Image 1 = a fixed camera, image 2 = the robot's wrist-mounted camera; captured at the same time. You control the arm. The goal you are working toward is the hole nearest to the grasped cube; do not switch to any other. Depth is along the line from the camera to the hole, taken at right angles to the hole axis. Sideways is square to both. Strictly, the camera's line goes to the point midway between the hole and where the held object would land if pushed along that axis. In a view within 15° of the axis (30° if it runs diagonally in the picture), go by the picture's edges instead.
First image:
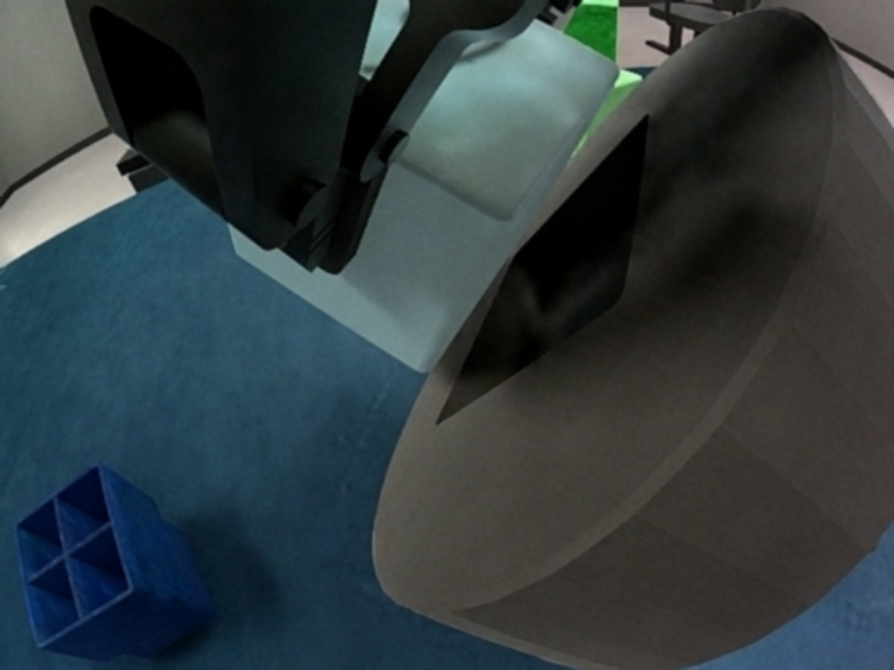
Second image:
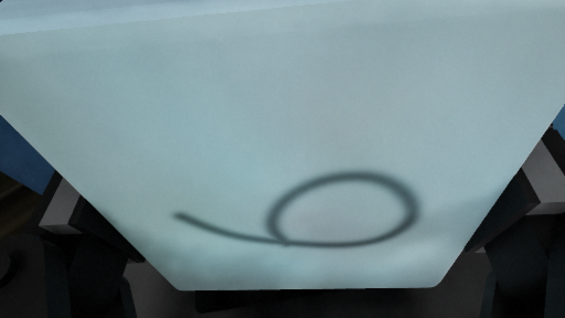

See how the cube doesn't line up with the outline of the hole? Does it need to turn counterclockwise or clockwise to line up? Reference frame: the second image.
counterclockwise

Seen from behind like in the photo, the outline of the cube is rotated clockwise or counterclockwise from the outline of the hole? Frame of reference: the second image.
clockwise

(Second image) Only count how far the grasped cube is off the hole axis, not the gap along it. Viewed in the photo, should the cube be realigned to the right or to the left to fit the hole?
Left

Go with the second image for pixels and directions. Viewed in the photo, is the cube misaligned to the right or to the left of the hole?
Right

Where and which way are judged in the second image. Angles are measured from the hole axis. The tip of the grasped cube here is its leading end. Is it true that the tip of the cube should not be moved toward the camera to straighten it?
Yes

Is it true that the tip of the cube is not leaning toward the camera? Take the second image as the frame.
No

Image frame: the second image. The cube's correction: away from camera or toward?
Away from the camera.

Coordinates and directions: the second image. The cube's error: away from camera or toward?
Toward the camera.

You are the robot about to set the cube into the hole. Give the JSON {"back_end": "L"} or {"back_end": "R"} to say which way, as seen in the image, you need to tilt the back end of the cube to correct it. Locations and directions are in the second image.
{"back_end": "L"}

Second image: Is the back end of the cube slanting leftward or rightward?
It slants rightward.
